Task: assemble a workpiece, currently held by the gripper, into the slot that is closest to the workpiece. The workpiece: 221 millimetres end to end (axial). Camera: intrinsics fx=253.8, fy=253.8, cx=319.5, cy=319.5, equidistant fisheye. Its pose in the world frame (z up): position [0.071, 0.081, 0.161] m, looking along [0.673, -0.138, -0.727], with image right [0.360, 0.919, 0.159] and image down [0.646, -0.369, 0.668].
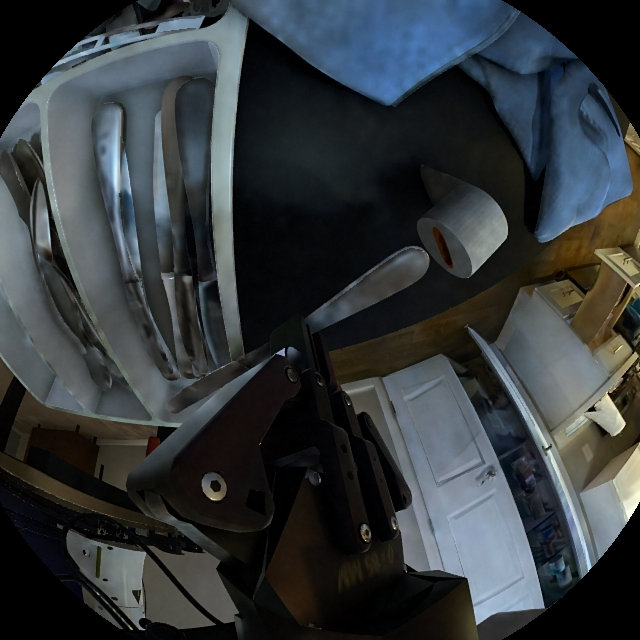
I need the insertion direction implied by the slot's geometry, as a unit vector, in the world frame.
[-0.23, 0.95, -0.24]
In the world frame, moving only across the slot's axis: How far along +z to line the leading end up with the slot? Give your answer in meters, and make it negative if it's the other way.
0.0015
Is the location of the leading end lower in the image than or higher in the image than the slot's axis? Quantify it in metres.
Higher, 0.0030 m
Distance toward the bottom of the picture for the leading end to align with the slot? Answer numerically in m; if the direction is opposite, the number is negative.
0.0030
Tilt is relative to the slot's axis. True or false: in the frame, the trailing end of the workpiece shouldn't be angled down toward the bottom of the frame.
False
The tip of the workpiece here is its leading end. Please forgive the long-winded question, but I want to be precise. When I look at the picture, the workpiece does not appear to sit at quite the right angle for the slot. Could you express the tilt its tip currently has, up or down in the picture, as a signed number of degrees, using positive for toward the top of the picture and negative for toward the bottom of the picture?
-11°
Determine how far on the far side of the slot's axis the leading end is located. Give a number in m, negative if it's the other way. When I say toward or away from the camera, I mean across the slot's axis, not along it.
-0.0008
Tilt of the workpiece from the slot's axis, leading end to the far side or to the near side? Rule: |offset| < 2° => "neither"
Near side
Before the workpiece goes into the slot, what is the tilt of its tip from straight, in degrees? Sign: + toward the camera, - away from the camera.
+12°
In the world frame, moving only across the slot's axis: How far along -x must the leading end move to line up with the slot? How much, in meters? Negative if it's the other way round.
-0.0025
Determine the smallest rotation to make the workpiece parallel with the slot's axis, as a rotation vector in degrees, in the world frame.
[-15, -4, 0]
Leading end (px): (427, 254)
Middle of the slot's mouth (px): (443, 248)
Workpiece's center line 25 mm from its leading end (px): (383, 281)
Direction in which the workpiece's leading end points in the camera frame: [0.81, -0.49, -0.32]
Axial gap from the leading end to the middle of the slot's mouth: 0.0088 m
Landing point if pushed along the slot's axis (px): (439, 243)
